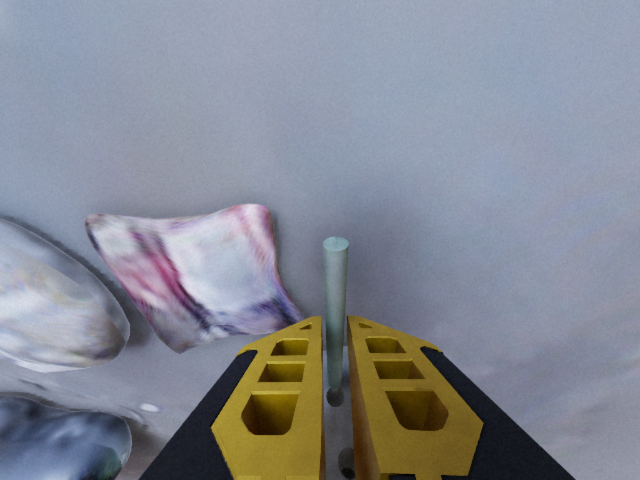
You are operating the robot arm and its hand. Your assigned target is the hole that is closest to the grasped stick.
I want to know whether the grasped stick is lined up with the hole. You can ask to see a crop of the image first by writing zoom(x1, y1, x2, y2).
zoom(280, 320, 380, 420)
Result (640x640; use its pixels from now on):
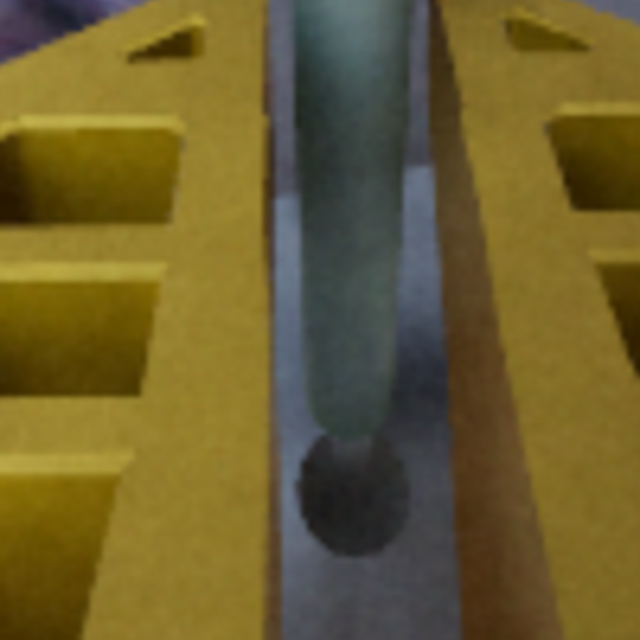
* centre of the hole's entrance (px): (352, 489)
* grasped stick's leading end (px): (348, 389)
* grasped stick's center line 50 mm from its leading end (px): (351, 66)
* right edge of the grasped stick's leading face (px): (393, 389)
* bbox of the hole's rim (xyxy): [296, 425, 410, 558]
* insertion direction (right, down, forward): [0.05, 0.87, 0.50]
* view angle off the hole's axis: 22.4°
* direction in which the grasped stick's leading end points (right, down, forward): [0.04, 0.83, 0.56]
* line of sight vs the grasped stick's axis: 21.3°
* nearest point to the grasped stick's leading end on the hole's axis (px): (352, 484)
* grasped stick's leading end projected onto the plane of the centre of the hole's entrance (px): (348, 393)
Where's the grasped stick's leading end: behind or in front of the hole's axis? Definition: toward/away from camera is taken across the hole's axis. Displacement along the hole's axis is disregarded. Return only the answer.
behind
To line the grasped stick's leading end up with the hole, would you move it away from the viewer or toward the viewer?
toward
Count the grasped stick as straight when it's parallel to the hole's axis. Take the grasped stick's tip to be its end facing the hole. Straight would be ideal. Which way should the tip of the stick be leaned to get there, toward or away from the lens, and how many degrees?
Toward the lens, 4.0°
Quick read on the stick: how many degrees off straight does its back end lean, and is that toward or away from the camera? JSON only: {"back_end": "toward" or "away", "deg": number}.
{"back_end": "toward", "deg": 4.0}
